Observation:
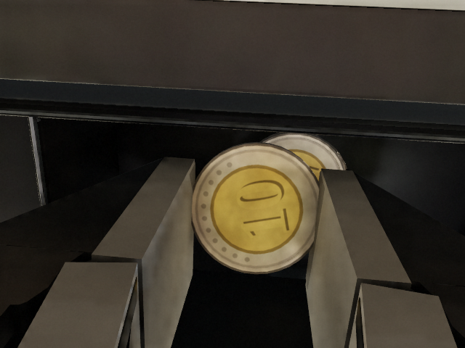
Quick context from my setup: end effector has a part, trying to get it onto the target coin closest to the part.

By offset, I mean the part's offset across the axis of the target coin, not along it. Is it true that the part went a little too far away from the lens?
No
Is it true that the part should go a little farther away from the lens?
Yes
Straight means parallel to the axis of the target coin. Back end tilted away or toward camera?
toward
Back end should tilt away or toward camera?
away
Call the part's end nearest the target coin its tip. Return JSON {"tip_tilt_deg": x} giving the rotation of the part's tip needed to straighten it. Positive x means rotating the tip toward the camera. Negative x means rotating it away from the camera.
{"tip_tilt_deg": 11}
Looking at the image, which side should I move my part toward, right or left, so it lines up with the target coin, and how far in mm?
Right, 8 mm
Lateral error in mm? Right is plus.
-8 mm
